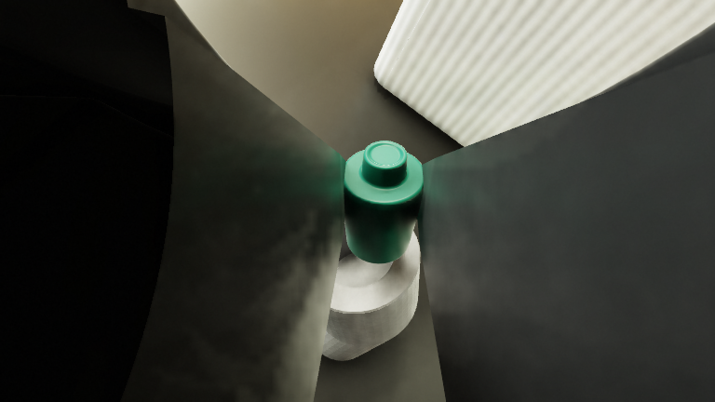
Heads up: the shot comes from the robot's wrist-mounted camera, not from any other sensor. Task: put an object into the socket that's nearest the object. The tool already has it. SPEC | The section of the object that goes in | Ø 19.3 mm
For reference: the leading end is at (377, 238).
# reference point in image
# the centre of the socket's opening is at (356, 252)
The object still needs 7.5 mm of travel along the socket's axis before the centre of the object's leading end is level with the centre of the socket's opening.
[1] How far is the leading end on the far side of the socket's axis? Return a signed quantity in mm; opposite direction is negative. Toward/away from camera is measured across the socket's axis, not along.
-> -1.3
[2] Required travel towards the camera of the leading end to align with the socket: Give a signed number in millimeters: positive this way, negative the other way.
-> -1.3
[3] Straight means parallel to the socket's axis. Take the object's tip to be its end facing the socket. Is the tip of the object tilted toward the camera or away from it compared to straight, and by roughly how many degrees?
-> Toward the camera, 5°
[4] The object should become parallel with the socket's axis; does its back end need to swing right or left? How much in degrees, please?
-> 6 degrees left
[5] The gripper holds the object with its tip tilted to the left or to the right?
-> The tip is tilted to the left.
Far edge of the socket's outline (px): (352, 221)
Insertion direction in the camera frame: [0.10, 0.62, 0.78]
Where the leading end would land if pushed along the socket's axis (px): (379, 252)
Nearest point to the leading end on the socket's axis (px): (353, 238)
